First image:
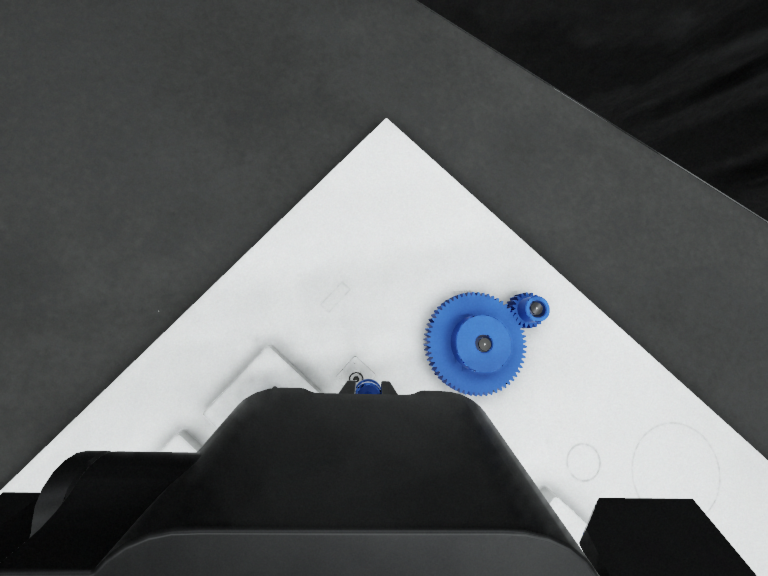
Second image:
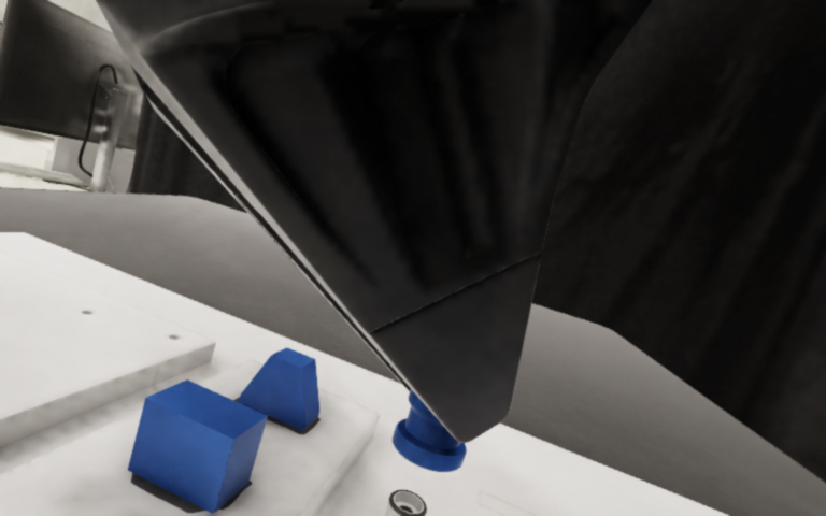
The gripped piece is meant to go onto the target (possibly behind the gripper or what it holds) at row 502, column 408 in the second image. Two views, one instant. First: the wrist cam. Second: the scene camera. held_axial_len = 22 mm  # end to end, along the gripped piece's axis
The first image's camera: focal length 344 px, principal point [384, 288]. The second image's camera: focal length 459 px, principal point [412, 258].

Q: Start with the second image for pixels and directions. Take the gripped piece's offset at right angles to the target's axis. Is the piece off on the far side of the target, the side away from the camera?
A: No
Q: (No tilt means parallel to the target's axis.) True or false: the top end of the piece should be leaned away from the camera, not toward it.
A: False
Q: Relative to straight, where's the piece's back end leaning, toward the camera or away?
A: It's leaning away from the camera.
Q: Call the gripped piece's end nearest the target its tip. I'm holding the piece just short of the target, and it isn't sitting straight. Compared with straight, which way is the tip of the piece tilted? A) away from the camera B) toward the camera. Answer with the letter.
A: B
